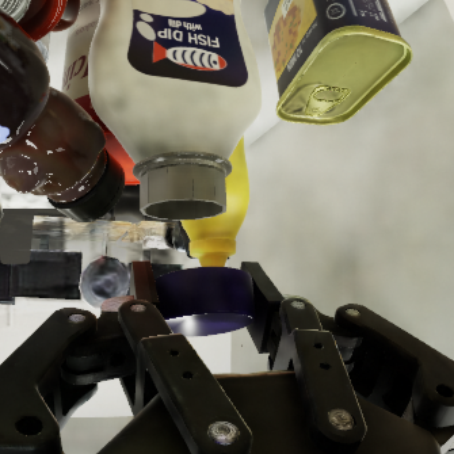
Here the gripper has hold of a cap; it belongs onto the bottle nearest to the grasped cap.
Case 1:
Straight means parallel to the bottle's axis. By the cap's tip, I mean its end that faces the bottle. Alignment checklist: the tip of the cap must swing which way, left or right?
right
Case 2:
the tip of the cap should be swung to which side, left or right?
right
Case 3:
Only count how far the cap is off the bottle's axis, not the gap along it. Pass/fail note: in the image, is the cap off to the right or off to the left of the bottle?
Off to the right
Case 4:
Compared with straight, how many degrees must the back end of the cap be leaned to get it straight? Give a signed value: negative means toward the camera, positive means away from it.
+15°
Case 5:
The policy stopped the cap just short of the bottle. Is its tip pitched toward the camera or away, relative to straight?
Its tip is pitched away from the camera.
